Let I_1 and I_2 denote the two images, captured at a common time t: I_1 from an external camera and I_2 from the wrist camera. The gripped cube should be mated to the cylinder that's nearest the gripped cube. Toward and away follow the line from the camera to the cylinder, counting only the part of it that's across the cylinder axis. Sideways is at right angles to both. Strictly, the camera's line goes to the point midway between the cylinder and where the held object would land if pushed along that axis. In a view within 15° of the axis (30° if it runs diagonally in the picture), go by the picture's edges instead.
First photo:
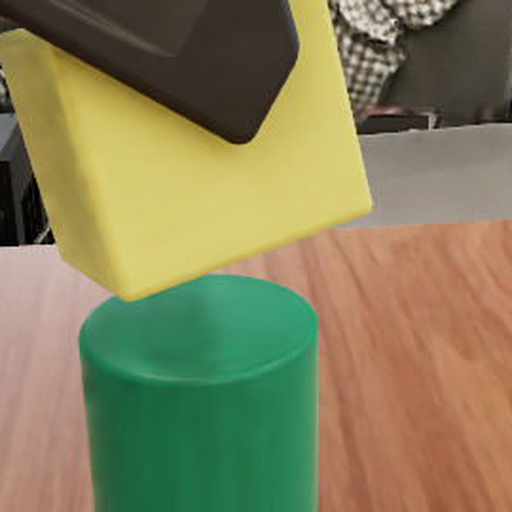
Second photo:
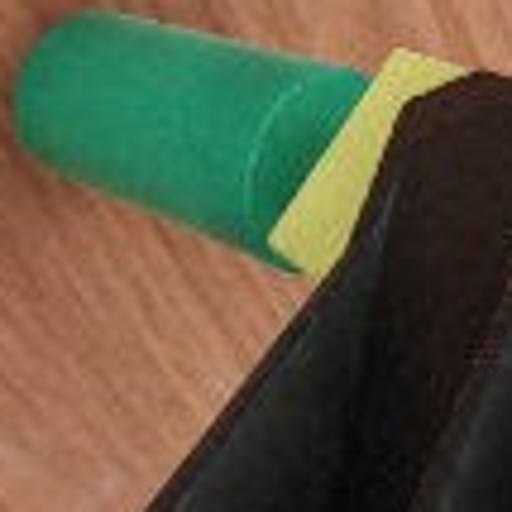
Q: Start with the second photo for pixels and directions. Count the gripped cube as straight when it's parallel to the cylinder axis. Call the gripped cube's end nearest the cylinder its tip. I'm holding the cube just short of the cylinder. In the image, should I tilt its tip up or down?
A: Down

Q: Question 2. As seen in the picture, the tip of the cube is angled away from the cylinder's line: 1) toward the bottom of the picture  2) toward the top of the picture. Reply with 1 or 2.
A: 2

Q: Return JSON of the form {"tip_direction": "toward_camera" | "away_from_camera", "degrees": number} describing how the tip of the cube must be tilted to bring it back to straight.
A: {"tip_direction": "toward_camera", "degrees": 14.6}

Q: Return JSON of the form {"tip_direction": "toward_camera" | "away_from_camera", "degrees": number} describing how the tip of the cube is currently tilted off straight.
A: {"tip_direction": "away_from_camera", "degrees": 14.6}

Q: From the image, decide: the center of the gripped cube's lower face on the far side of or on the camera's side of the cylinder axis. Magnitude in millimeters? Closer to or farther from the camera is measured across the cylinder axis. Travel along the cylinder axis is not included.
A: far side, 3 mm
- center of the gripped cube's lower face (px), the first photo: x=212, y=240
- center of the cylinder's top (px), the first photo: x=200, y=319
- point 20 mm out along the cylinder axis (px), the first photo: x=192, y=166
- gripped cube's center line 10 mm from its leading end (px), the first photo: x=189, y=159
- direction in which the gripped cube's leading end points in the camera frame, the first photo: [0.23, 0.94, 0.25]
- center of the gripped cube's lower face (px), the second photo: x=404, y=192
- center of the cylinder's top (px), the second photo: x=331, y=171
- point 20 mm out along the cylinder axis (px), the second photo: x=437, y=206
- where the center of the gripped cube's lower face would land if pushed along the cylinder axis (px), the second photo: x=345, y=173
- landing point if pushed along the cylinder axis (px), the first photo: x=215, y=326

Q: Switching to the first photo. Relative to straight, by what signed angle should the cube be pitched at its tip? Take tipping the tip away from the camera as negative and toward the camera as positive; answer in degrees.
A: -9.0°

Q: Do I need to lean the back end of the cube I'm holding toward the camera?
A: Yes.
